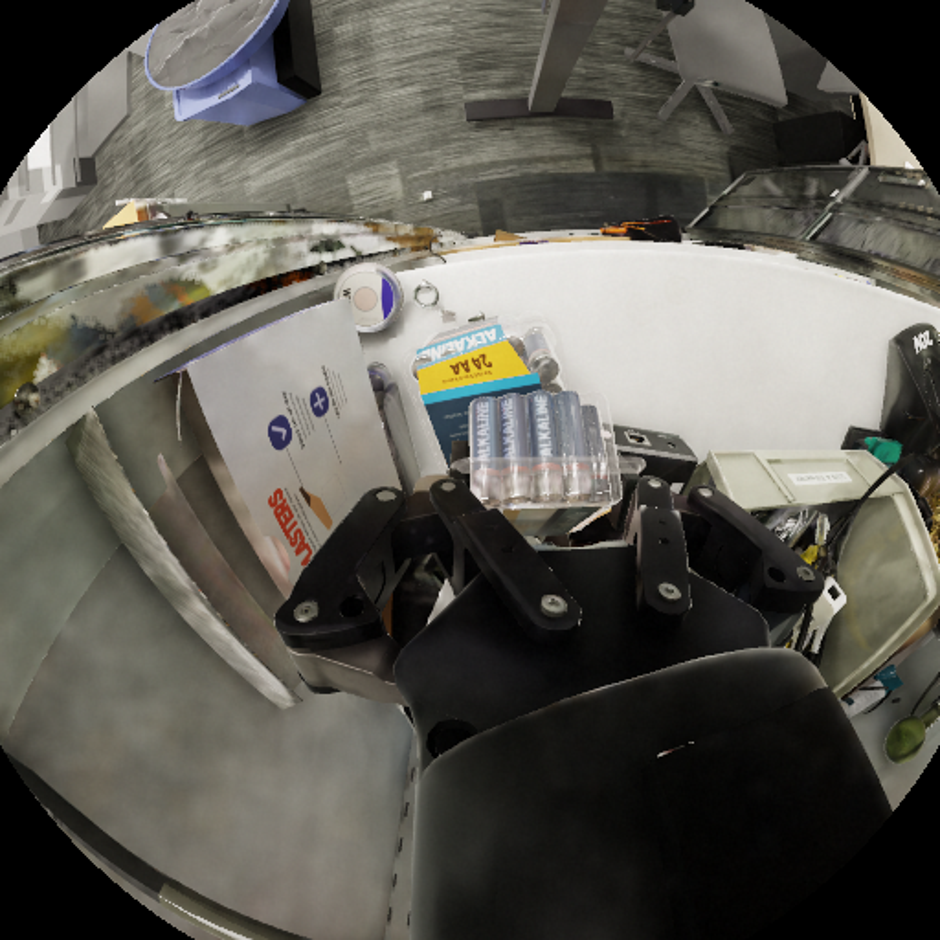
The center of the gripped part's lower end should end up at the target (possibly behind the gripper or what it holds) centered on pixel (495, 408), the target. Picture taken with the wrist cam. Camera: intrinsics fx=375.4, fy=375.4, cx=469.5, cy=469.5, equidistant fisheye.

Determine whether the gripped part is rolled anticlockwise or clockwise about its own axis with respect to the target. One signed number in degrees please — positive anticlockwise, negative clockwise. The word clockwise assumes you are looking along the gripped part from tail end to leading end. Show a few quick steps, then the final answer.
Across its leading end, its midline runs from (470, 427) to (589, 426)
Matched to the target, that would run from (473, 434) to (591, 419)
So it's rolled about 16° clockwise
Final answer: -16
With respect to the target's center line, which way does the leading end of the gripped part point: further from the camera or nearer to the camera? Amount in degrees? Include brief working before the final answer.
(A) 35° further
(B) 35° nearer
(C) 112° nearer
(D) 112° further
If it were straight, the gripped part would be seen about 29° from end-on
It's seen about 64° from end-on
Its tail end leans 64 - 29 = 35° further from the camera, so its leading end points nearer to the camera
Final answer: B
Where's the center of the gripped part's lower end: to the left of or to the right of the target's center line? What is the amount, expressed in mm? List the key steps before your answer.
Leading end at (531, 426), target at (495, 408)
Gap along the axis ≈ 23.9 mm
Pushed straight on, it lands at (527, 404)
Its miss has a component of 32.2 px to the right
Scale that way ≈ 1.97 px/mm
Offset = 32.2 / 1.97 = 16.3 mm
Final answer: Right, 16.3 mm
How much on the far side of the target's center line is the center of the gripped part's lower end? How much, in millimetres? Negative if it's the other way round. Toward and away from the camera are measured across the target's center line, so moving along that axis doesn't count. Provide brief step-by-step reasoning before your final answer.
Leading end at (531, 426), target at (495, 408)
Gap along the axis ≈ 23.9 mm
Pushed straight on, it lands at (527, 404)
Its miss has a component of 2.4 px nearer to the camera
Scale that way ≈ 1.78 px/mm
Offset = 2.4 / 1.78 = 1.3 mm
Final answer: -1.3
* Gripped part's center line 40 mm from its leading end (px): (537, 513)
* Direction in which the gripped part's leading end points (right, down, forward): [-0.01, -0.94, 0.33]
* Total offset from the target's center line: 16.4 mm
